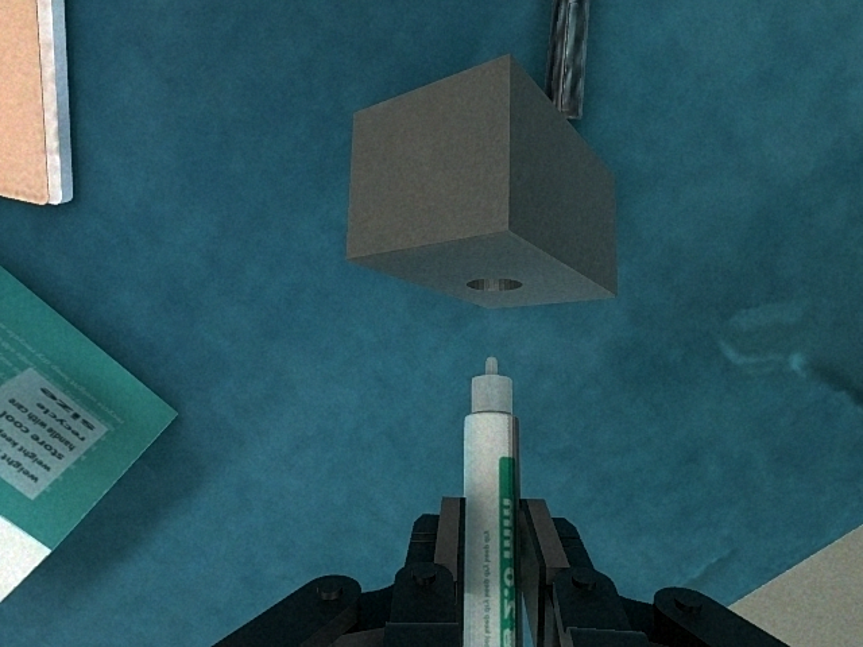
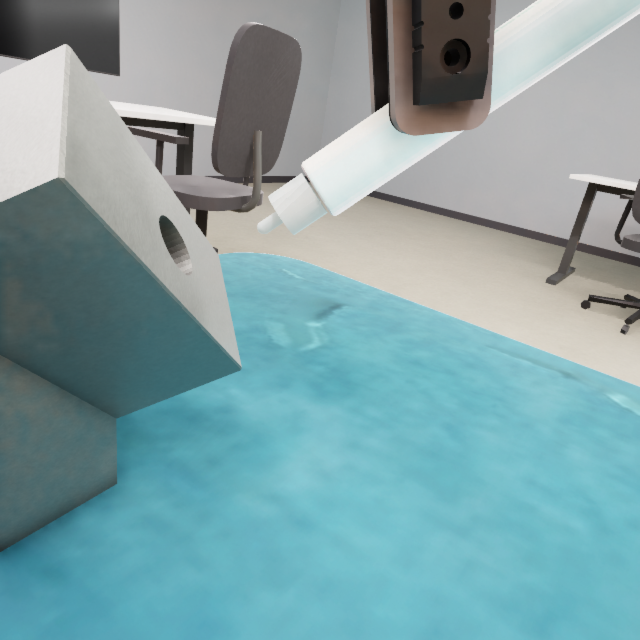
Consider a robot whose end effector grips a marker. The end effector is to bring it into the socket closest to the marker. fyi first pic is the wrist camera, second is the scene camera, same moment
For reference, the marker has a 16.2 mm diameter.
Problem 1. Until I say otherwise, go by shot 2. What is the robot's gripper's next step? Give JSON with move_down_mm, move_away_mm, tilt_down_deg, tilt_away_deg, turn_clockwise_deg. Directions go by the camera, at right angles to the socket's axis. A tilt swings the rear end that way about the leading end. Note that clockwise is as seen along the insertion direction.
{"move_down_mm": -4.7, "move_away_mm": -0.5, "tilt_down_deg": 11, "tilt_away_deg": 2, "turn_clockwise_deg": 0}
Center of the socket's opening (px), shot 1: [494, 284]
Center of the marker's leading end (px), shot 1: [491, 356]
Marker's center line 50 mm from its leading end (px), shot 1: [492, 527]
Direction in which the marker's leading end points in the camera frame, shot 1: [0.03, -0.94, 0.35]
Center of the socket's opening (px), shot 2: [176, 245]
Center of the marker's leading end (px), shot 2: [258, 231]
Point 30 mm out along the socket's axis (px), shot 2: [279, 203]
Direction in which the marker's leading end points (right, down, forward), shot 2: [-0.84, 0.53, 0.15]
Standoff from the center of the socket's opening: 21.9 mm
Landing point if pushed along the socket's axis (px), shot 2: [184, 261]
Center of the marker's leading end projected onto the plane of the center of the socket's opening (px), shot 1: [492, 288]
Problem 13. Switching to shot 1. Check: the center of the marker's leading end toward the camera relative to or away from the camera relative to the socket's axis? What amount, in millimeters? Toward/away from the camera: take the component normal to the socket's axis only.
Away, 4.7 mm
